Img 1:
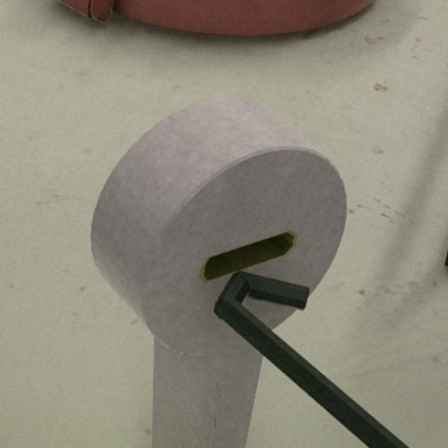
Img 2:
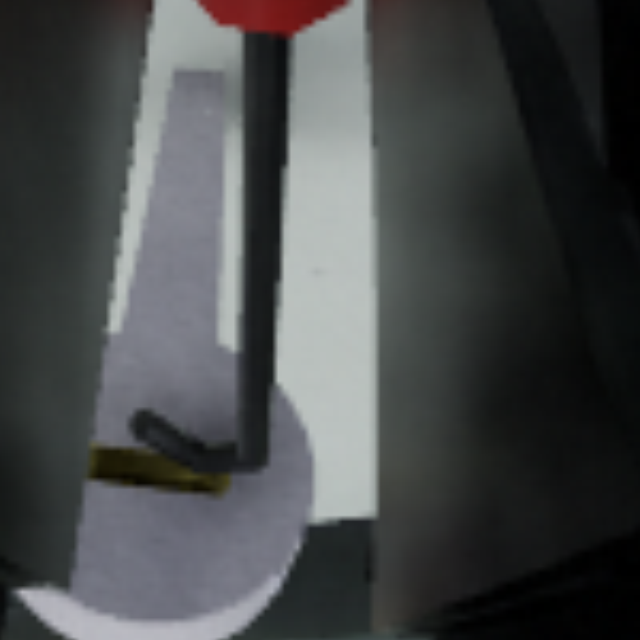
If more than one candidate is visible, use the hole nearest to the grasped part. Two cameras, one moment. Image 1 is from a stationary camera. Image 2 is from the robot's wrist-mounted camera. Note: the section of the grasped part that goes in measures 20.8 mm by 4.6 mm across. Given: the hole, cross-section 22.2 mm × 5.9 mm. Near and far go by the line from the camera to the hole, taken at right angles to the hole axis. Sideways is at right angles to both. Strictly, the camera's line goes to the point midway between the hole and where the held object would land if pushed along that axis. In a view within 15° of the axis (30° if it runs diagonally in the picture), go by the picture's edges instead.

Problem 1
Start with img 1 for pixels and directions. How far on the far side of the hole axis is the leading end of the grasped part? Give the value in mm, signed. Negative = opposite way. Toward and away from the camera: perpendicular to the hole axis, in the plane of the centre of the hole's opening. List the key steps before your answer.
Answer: Img 1: leading end at (232, 277), hole at (249, 255)
Img 2: leading end at (202, 465), hole at (153, 470)
Let g be the gap along the axis, d the offset away from img 1's camera, and s the offset downward in img 1
s ≈ 5.6 mm
In img 1 it looks 0.5 mm out along the axis: 0.78 g + 0.62 d - 0.01 s = 0.5
In img 2 it looks 7.2 mm across the axis (right is positive): -0.67 d + 0.75 s = 7.2
Solving: g = 4.3 mm, d = -4.5 mm
Final answer: -4.5
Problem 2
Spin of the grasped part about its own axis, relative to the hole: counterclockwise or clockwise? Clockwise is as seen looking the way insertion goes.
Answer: Clockwise
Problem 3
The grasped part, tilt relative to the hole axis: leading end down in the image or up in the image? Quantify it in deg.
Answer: Down, 4 deg
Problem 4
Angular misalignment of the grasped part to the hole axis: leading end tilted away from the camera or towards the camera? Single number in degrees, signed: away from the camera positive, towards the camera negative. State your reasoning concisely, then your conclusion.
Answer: If it were straight, the grasped part would be seen about 51° from end-on
It's seen about 56° from end-on
Its tail end leans 56 - 51 = 5° away from the camera, so its leading end points towards the camera
Final answer: -5
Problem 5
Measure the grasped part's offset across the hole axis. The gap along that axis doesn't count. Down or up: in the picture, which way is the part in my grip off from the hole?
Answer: down
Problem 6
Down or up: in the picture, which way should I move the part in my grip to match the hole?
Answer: up
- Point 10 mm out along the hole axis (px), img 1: (277, 282)
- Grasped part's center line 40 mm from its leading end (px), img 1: (371, 394)
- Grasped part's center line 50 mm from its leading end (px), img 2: (197, 309)
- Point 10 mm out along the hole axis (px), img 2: (158, 446)
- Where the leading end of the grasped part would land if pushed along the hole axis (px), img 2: (200, 475)
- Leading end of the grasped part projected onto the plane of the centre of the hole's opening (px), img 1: (220, 265)
